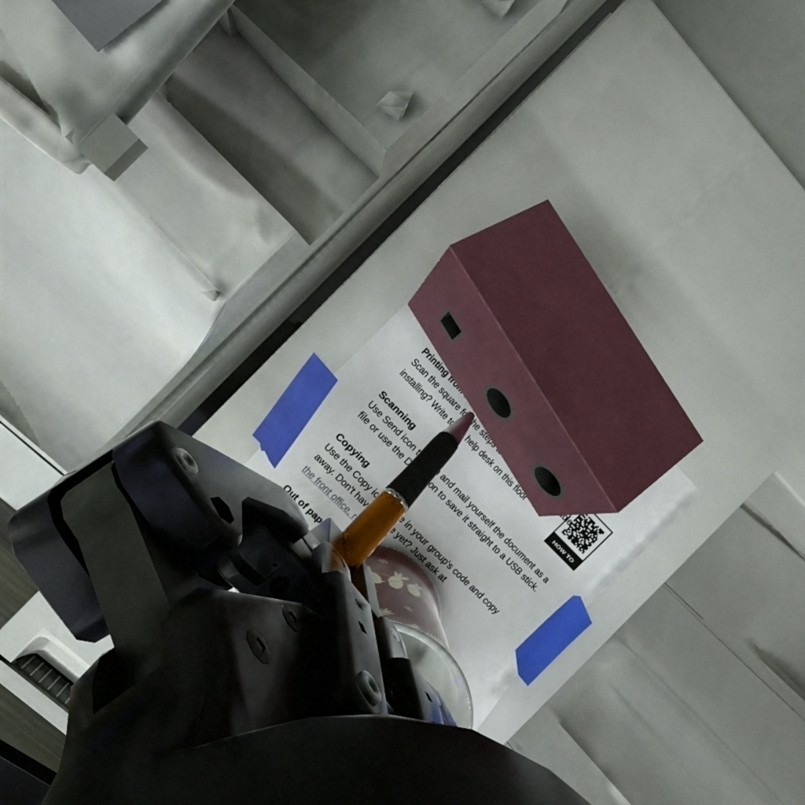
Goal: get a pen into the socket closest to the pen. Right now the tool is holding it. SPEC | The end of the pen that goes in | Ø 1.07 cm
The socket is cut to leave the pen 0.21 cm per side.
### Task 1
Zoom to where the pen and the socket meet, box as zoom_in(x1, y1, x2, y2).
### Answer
zoom_in(380, 350, 550, 520)
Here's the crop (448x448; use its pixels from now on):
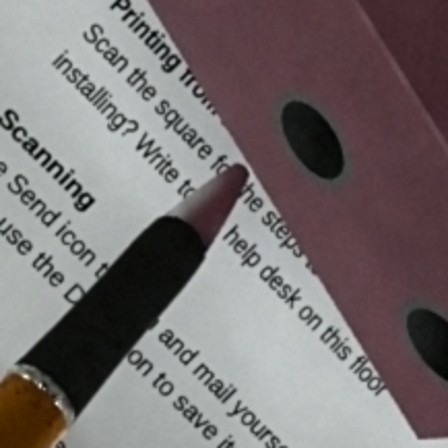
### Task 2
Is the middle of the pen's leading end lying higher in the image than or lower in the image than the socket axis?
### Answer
higher
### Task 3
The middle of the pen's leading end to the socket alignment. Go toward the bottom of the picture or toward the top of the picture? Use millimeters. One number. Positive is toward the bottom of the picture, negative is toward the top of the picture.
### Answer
2
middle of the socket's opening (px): (312, 140)
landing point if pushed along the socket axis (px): (306, 129)
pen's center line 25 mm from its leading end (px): (156, 266)
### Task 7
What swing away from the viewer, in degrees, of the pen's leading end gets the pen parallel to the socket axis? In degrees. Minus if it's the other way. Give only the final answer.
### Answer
-13
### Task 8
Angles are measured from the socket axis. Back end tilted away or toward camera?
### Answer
toward
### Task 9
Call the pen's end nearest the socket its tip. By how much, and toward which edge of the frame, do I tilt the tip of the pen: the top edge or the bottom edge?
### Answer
12° toward the bottom edge
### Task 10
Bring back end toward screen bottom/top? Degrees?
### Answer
Toward screen top, 12°
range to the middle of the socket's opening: 23.2 cm
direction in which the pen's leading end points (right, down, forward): [0.60, -0.57, 0.57]
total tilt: 18°
